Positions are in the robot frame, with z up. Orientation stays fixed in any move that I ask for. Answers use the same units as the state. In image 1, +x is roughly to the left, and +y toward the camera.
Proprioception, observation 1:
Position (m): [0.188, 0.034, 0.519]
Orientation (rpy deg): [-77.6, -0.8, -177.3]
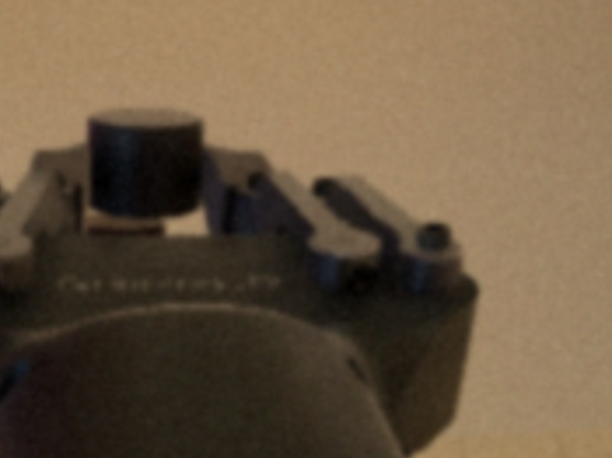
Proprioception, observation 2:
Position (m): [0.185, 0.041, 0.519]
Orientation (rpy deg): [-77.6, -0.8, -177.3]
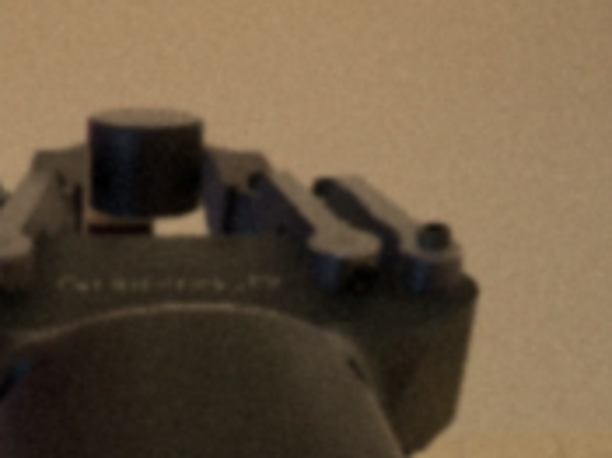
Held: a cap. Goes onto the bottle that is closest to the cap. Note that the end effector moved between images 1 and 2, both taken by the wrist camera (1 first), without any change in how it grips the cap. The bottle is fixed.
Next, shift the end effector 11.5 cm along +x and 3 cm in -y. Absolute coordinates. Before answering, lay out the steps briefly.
Now at [0.185, 0.041, 0.519]
Move by [0.115, -0.030, 0.000]
x: 0.185 + 0.115 = 0.300
y: 0.041 - 0.030 = 0.011
z: 0.519 + 0.000 = 0.519
Answer: [0.300, 0.011, 0.519]
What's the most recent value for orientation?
[-77.6, -0.8, -177.3]
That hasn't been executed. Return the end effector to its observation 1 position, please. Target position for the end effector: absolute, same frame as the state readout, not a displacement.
[0.188, 0.034, 0.519]
